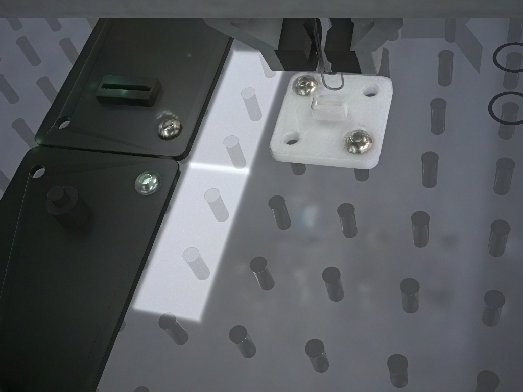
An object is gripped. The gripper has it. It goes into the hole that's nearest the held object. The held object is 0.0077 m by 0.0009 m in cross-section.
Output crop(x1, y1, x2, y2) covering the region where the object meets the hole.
crop(290, 0, 400, 110)
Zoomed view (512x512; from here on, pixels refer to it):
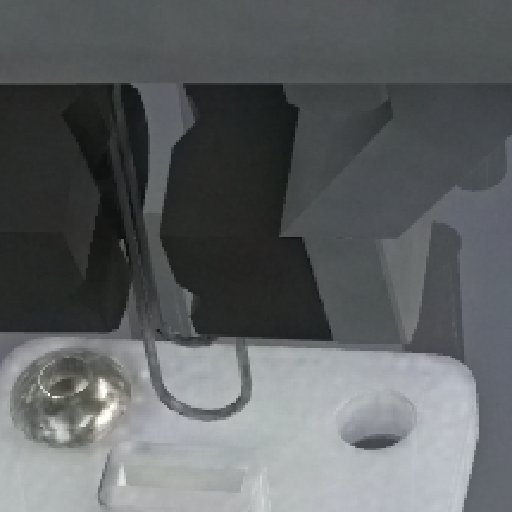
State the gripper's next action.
Move the object 3 mm to the left and 2 mm away from the viewer. Then push it straight in.
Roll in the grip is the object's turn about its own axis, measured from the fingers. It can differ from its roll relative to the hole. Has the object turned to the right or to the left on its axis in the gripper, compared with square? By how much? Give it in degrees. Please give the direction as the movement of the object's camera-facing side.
0°
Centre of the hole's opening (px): [179, 476]
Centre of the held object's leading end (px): [208, 419]
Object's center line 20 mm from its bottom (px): [172, 219]
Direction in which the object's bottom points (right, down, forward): [0.22, 0.57, 0.79]
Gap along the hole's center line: 8 mm
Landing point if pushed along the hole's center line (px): [219, 485]
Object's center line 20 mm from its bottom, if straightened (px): [175, 225]
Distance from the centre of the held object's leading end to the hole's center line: 3 mm
